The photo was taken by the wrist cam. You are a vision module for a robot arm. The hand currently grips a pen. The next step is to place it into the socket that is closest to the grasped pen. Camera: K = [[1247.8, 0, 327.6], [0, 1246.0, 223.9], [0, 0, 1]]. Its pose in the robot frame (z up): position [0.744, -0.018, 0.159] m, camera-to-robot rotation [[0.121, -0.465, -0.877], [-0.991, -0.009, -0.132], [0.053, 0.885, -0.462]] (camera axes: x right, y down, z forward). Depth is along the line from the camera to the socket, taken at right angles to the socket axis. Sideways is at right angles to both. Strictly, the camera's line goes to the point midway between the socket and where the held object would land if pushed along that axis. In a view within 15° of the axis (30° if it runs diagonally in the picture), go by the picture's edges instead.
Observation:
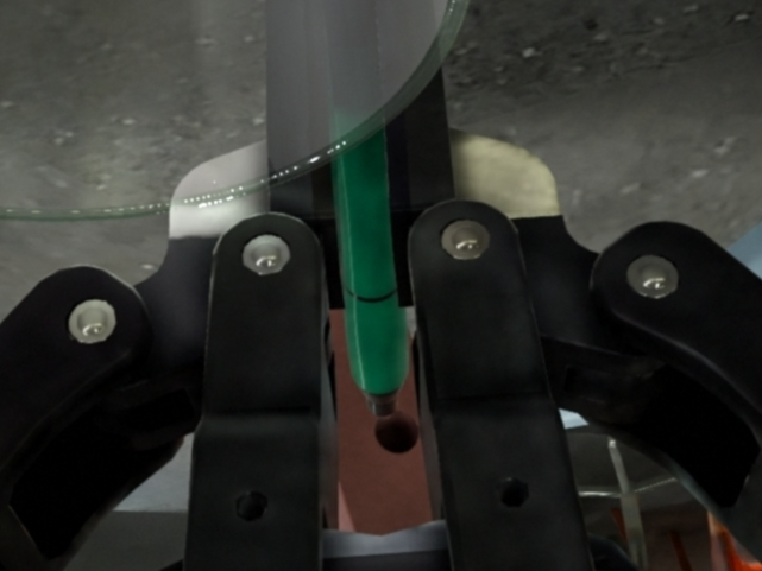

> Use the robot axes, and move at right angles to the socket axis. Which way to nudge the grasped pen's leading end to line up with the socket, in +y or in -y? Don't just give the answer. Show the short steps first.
Move right ≈ 5.6 mm, along [0.00, -0.87, 0.50]
Move away from the camera ≈ 8.9 mm, along [0.00, -0.50, -0.87]
y: 5.6 × -0.87 + 8.9 × -0.5 = -9.3 mm
Final answer: -y
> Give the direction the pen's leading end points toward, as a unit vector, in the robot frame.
[-0.98, -0.18, 0.10]
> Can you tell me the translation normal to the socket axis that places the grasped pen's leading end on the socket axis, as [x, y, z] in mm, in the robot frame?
[0.0, -9.2, -5.0]
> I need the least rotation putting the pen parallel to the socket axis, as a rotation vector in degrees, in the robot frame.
[0, -6, -11]
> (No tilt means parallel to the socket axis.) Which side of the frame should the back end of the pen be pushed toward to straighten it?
Right
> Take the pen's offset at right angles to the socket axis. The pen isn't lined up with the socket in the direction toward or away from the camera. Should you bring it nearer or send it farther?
Farther
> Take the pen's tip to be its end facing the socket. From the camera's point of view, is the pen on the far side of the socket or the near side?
The near side
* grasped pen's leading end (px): (382, 404)
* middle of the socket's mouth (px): (396, 431)
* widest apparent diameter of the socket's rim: 45 px
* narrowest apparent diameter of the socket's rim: 42 px
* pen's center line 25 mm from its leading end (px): (378, 350)
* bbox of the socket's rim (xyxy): [374, 410, 418, 453]
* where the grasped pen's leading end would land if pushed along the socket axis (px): (360, 452)
